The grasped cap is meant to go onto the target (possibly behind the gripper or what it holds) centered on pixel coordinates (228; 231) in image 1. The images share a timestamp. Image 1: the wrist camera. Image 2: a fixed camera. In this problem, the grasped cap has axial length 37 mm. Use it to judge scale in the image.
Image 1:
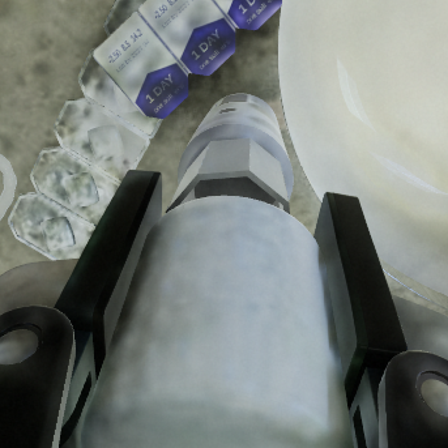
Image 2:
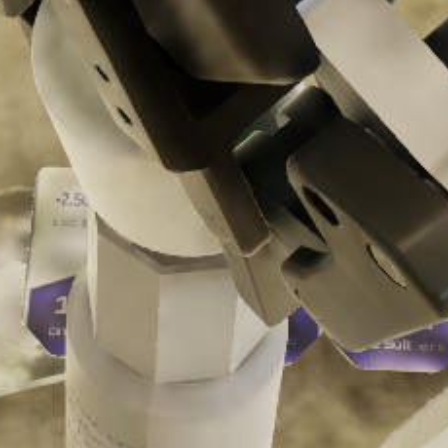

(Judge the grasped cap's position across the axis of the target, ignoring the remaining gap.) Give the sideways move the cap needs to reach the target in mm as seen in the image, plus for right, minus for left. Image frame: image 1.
-1.6 mm
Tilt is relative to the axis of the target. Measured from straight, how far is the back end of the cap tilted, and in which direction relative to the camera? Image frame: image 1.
14.9°, away from the camera
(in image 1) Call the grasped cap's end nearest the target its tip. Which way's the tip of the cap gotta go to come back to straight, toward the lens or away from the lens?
Away
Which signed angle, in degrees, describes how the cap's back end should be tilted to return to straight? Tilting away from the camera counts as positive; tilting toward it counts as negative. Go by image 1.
-14.9°
